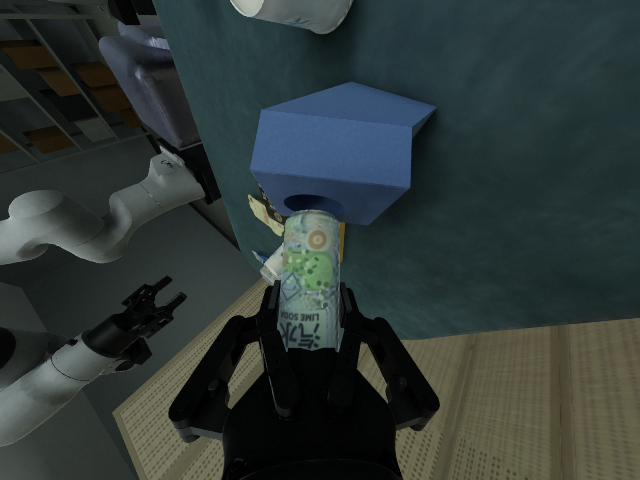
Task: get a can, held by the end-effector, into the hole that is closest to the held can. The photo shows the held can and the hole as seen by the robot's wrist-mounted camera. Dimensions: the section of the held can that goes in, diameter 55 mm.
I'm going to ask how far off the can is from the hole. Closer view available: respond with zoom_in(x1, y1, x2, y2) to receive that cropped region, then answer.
zoom_in(200, 110, 460, 370)
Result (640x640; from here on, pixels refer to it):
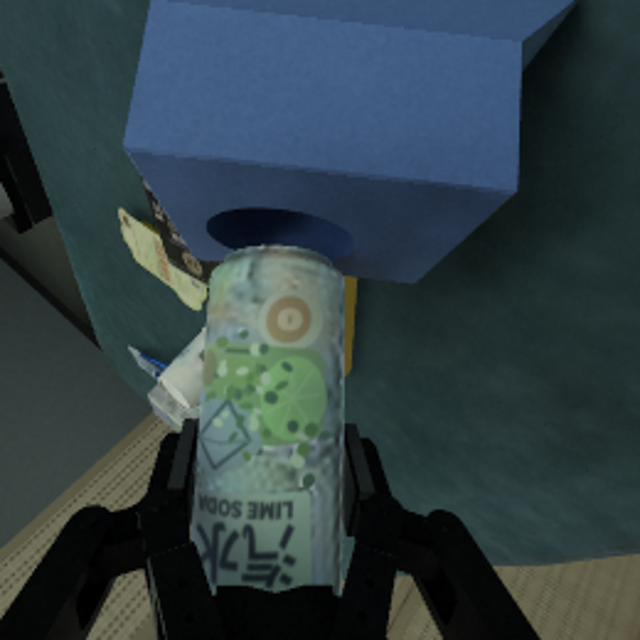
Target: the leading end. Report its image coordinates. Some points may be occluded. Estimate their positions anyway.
(278, 263)
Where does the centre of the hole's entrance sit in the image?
(280, 239)
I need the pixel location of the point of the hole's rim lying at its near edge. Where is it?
(284, 209)
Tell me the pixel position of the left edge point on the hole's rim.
(206, 229)
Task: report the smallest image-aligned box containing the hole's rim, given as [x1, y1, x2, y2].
[206, 207, 355, 262]
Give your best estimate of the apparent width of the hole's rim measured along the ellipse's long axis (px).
150 px
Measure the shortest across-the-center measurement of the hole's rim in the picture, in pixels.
52 px
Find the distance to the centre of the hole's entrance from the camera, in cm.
17.6 cm
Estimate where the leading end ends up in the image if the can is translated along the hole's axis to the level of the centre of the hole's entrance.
(279, 253)
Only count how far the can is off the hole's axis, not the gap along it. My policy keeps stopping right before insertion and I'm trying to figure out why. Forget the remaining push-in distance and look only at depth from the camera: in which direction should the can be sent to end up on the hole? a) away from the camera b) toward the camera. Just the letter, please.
b
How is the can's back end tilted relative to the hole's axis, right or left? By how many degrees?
Right, 4°
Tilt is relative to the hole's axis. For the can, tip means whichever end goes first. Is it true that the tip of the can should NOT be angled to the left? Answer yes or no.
yes
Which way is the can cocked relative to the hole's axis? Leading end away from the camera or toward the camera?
Away
